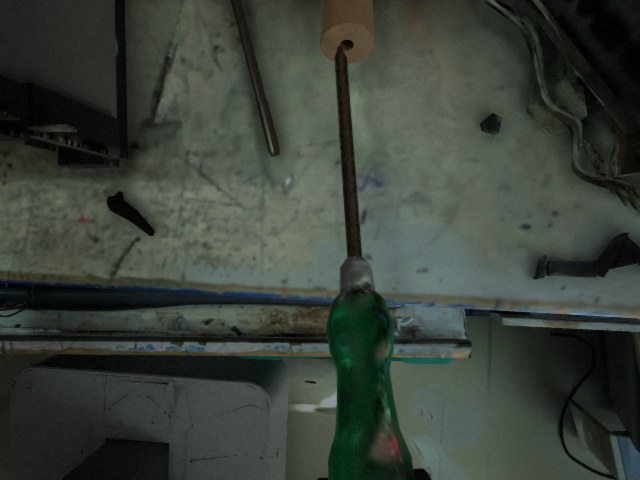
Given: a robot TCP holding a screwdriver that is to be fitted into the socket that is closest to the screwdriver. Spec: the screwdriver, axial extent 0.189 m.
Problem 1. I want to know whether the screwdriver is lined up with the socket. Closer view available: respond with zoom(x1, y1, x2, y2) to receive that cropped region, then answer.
zoom(290, 0, 400, 110)
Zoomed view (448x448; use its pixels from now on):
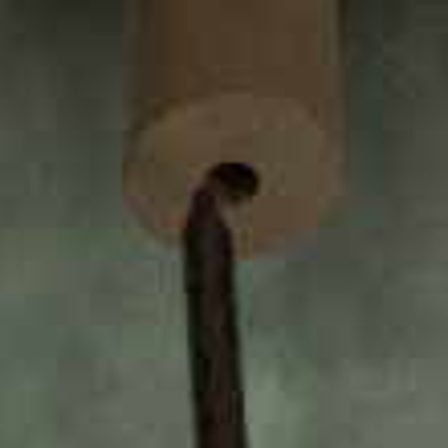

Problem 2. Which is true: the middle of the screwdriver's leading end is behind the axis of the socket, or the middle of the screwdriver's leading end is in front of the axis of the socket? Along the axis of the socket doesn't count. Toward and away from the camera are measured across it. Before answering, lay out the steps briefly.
Leading end at x=202, y=192, socket at x=231, y=184
Gap along the axis ≈ 5.0 mm
Pushed straight in, it lands at x=202, y=151
Its miss has a component of 33.0 px toward the viewer
Scale that way ≈ 7.54 px/mm
Offset = 33.0 / 7.54 = 4.4 mm
Answer: In front

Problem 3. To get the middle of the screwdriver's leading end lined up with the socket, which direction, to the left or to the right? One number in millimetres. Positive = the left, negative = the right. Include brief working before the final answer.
Leading end at x=202, y=192, socket at x=231, y=184
Gap along the axis ≈ 5.0 mm
Pushed straight in, it lands at x=202, y=151
Its miss has a component of 28.5 px to the left
Scale that way ≈ 10.07 px/mm
Offset = 28.5 / 10.07 = 2.8 mm
Answer: -2.8

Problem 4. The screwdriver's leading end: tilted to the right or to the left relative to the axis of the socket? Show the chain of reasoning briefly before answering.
Leading end at x=202, y=192
20 mm back along its center line: x=214, y=357
If it were straight, that would be at x=202, y=359
The difference has a component of 12.5 px to the right
At about 10.68 px/mm, that's 12.5 / 10.68 = 1.2 mm
Its rear end leans asin(1.2 / 20) = 3° that way, so its leading end points to the left
Answer: Left

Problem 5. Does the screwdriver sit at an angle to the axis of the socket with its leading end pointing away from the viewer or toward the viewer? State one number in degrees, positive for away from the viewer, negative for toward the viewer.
1

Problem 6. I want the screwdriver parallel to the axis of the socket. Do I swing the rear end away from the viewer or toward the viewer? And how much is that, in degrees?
Away, 1 degree

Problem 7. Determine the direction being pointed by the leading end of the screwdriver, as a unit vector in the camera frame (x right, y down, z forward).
[-0.04, -0.93, 0.38]

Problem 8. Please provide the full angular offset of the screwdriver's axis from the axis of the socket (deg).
3 degrees

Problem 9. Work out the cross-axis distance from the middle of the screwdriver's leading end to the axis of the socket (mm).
5.2 mm
